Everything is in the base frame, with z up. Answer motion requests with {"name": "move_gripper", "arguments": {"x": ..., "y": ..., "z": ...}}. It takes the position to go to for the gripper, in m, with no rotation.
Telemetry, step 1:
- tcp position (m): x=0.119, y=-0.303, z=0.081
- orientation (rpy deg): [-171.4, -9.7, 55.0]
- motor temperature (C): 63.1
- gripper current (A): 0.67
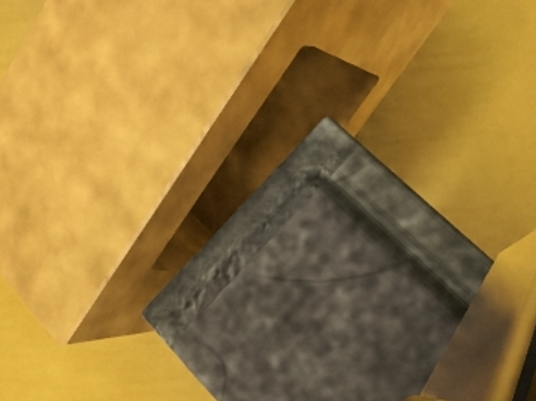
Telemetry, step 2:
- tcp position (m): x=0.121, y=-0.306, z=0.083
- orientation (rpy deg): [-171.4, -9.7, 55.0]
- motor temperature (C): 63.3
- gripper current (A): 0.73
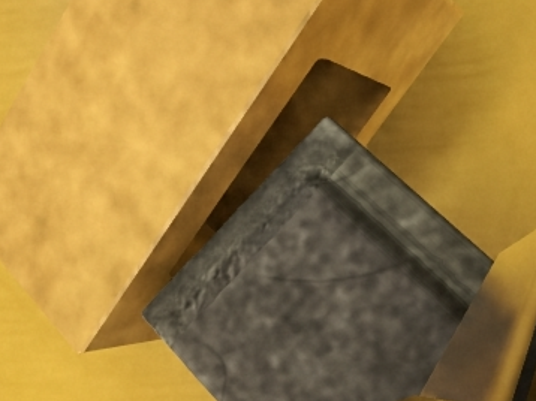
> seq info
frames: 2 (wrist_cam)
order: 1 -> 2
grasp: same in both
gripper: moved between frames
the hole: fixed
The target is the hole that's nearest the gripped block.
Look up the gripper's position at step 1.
x=0.119, y=-0.303, z=0.081
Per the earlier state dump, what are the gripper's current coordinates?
x=0.121, y=-0.306, z=0.083
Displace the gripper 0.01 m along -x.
{"name": "move_gripper", "arguments": {"x": 0.111, "y": -0.306, "z": 0.083}}
